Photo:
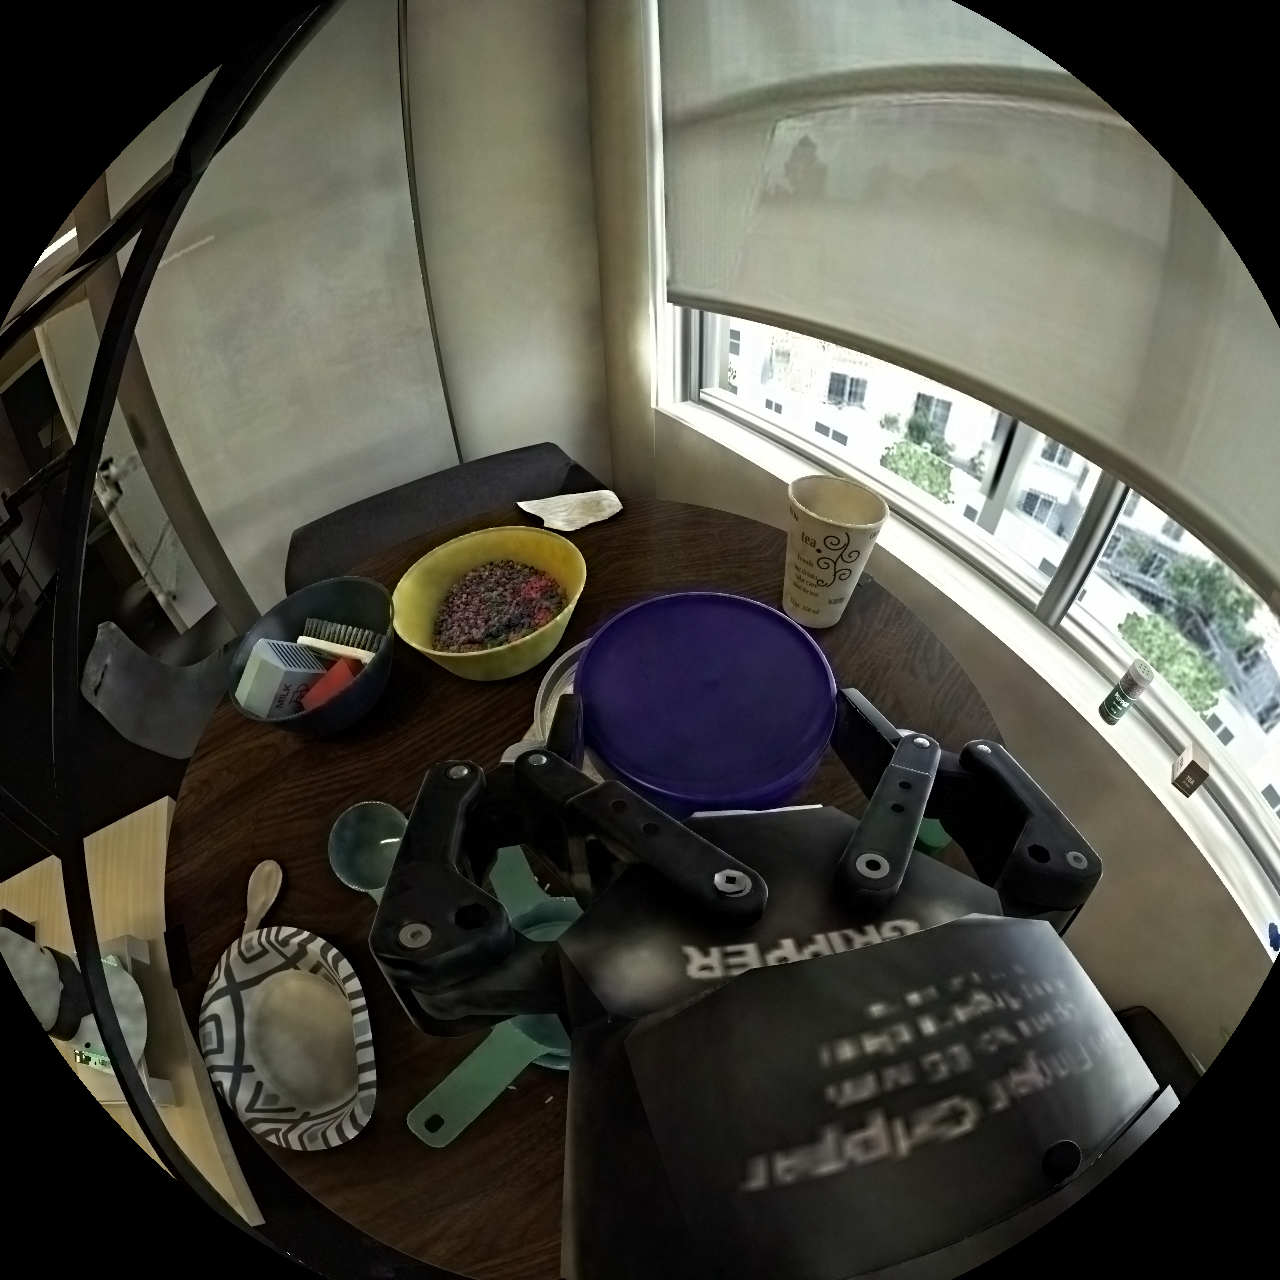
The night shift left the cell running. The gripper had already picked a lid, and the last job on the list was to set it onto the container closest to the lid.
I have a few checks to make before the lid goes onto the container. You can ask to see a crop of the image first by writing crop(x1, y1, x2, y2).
crop(310, 500, 980, 1170)
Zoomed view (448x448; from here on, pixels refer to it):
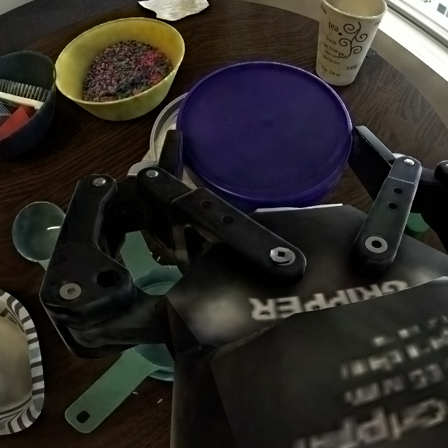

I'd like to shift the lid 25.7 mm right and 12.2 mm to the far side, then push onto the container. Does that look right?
No. That move goes the wrong way. Move the lid 25.7 mm left and 12.2 mm to the far side. Then guide it straight on.
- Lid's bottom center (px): x=264, y=137
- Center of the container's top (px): x=220, y=134
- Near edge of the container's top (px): x=214, y=200
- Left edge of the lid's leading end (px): x=179, y=133
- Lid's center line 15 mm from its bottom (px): x=267, y=120
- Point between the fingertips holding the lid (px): x=265, y=134
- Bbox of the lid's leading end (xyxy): [179, 78, 346, 217]
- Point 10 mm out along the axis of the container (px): x=220, y=124
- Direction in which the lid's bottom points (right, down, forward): [0.02, 0.69, 0.72]
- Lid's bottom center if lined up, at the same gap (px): x=219, y=118
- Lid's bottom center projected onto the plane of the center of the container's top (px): x=262, y=152
